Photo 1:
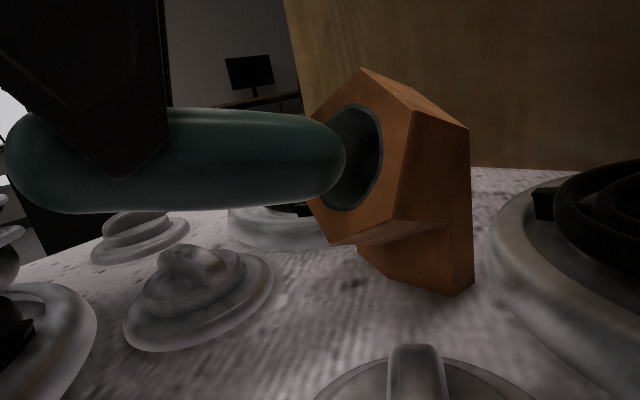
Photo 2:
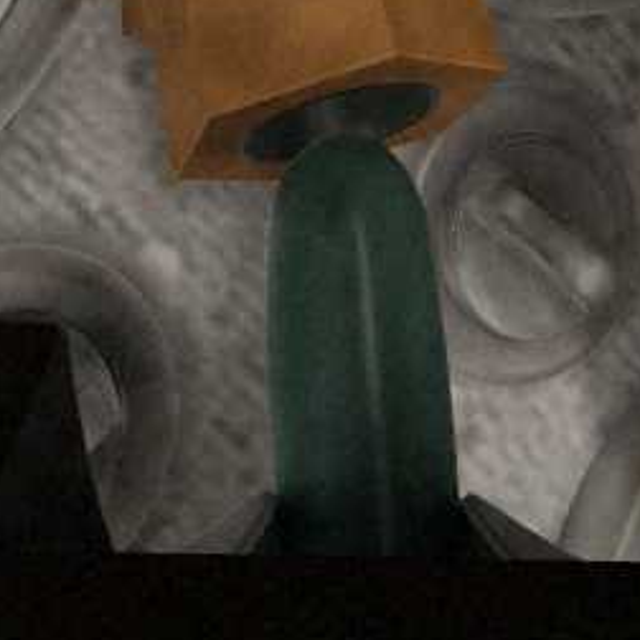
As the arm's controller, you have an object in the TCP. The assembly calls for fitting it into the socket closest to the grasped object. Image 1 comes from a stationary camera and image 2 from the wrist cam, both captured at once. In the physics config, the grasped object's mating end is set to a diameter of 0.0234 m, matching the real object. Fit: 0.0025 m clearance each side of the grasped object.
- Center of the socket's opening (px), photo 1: (343, 158)
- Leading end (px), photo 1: (341, 158)
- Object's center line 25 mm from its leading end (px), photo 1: (255, 158)
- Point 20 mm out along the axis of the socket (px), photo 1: (282, 146)
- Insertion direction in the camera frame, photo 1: [0.82, 0.08, 0.57]
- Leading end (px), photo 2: (340, 132)
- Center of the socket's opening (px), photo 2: (339, 125)
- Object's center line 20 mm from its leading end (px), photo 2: (352, 284)
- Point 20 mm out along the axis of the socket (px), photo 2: (376, 270)
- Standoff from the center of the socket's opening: 0.9 mm
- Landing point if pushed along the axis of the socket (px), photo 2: (339, 126)
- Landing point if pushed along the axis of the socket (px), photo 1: (343, 158)

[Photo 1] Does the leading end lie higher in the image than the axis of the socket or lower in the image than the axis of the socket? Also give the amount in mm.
Lower, 0.2 mm

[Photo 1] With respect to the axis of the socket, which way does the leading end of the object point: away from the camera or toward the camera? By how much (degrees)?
Toward, 7.1 degrees
